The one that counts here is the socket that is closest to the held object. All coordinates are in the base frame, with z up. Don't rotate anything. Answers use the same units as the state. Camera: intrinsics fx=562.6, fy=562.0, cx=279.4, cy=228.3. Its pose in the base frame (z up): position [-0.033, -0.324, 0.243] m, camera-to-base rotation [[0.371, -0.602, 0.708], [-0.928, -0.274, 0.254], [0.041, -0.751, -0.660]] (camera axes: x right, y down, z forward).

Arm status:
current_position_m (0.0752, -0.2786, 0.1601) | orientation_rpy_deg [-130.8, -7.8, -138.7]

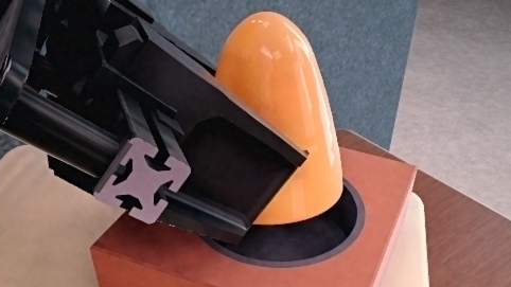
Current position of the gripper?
(0.0752, -0.2786, 0.1601)
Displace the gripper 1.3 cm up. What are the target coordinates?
(0.0752, -0.2786, 0.1731)
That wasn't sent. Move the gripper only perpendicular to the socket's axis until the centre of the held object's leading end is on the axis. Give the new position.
(0.0733, -0.2811, 0.1601)
